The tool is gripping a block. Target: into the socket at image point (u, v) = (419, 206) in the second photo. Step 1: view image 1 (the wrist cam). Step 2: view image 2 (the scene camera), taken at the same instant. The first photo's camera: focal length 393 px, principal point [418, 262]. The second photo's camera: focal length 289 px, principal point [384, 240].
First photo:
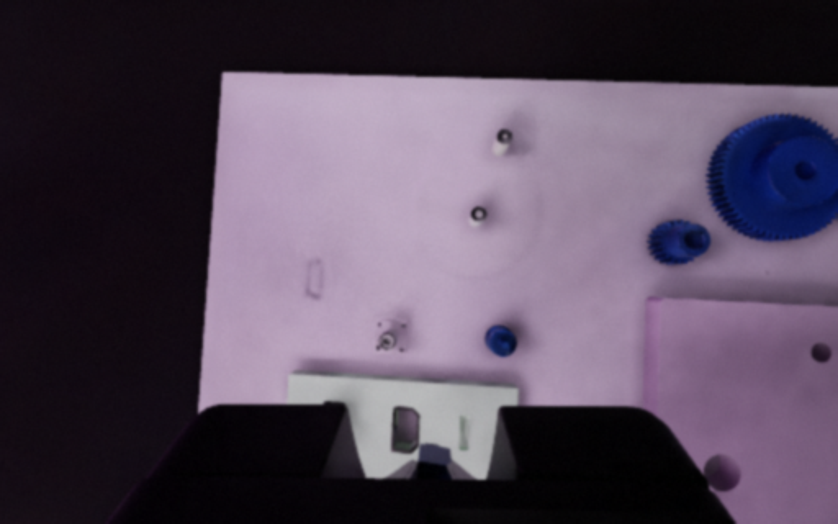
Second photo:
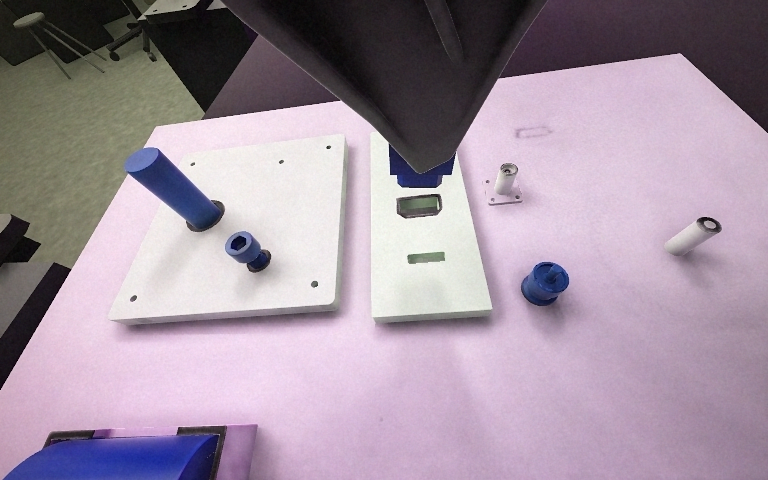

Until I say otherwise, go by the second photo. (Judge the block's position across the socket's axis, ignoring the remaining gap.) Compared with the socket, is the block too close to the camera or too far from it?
Too close
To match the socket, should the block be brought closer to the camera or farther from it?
Farther
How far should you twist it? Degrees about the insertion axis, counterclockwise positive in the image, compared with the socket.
+5
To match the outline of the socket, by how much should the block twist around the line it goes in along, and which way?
Anticlockwise, 5°.
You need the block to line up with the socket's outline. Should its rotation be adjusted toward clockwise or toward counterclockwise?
It should be adjusted toward counterclockwise.
